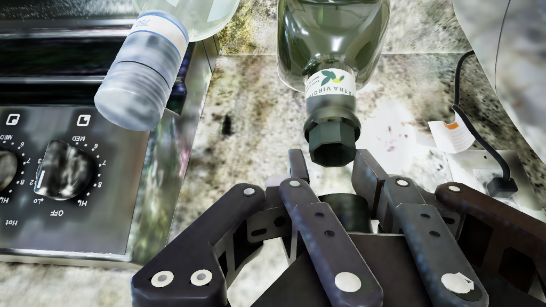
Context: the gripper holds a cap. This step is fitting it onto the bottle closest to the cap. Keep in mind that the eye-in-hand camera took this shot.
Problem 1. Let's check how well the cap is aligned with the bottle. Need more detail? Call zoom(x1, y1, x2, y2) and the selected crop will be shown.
zoom(280, 110, 400, 230)
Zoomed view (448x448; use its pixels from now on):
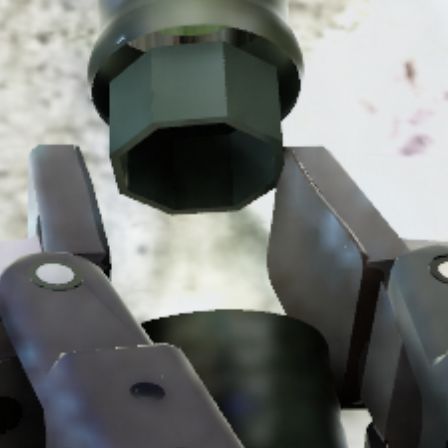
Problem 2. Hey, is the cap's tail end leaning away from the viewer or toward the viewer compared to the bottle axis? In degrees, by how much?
away, 3°
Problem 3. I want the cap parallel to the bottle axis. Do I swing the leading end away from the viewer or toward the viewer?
away
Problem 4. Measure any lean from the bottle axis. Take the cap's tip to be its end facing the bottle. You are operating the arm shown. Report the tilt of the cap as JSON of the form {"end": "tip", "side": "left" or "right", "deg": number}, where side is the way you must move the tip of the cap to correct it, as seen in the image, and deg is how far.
{"end": "tip", "side": "right", "deg": 5}
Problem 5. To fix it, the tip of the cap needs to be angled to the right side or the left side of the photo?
It needs to be angled to the right side.
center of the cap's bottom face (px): (204, 360)
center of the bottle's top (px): (197, 169)
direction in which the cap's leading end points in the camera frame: [-0.02, -0.84, 0.54]
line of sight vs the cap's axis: 68°
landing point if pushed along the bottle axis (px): (196, 169)
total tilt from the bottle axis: 6°
